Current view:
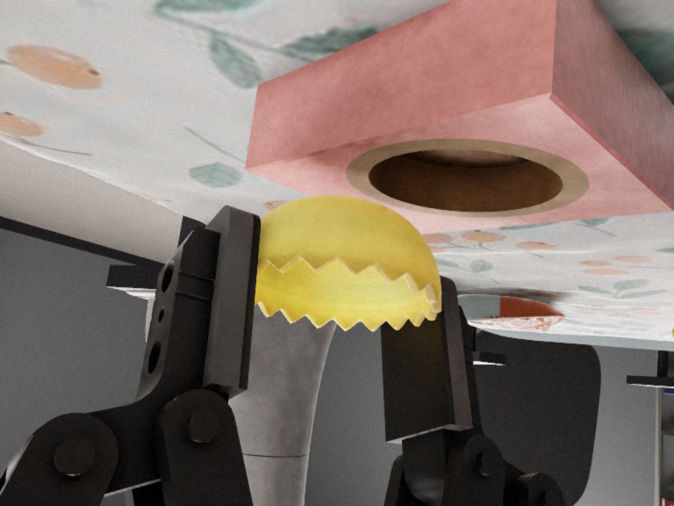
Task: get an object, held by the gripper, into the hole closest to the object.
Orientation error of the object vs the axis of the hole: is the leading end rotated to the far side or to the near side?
Far side
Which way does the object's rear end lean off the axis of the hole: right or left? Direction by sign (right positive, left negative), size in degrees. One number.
2
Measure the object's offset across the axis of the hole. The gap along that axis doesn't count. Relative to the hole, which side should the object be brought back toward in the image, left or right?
Right
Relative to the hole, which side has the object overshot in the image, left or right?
Left
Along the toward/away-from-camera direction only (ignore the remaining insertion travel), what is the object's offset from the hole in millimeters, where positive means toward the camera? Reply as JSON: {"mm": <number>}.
{"mm": 7}
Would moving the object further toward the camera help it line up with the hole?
No
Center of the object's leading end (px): (342, 217)
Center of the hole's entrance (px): (462, 185)
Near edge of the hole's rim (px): (476, 150)
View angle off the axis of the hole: 71 degrees
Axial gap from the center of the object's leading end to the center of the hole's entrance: 13 mm
